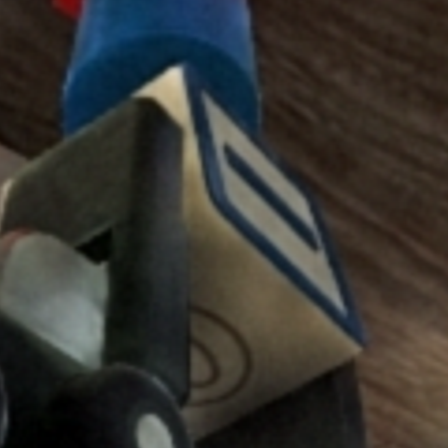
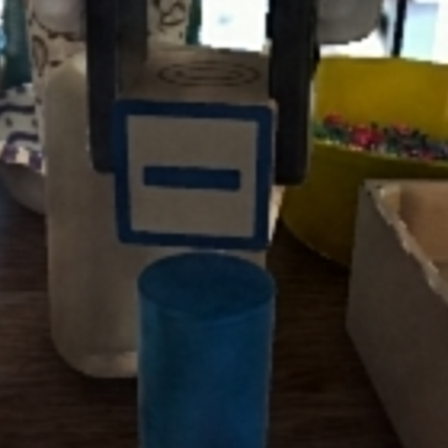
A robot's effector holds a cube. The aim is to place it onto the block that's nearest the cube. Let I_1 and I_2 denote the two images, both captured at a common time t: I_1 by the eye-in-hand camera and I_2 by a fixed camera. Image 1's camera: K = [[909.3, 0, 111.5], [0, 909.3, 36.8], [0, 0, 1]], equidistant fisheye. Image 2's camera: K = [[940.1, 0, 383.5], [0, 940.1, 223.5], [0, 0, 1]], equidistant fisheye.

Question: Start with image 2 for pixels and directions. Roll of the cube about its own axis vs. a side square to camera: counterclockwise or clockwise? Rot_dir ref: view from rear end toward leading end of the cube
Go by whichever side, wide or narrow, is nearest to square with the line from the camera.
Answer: Clockwise

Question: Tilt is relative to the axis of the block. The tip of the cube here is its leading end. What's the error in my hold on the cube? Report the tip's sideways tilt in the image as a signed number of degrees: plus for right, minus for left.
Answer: 3.7°

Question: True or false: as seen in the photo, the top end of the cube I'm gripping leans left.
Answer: True

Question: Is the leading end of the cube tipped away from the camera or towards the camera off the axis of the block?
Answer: Away

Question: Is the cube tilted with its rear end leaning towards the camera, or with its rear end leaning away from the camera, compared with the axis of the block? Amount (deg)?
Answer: Towards, 4.3°
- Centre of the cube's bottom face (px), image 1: [159, 193]
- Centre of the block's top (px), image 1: [160, 124]
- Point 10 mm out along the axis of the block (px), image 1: [158, 165]
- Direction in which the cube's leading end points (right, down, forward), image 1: [-0.02, -0.47, 0.88]
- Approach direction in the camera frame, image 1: [0.07, -0.48, 0.87]
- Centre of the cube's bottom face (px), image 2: [206, 212]
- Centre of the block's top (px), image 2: [206, 280]
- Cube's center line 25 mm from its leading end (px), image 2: [204, 96]
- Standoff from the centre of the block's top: 15.4 mm
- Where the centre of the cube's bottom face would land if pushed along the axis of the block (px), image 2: [204, 279]
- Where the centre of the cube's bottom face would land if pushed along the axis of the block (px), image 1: [162, 127]
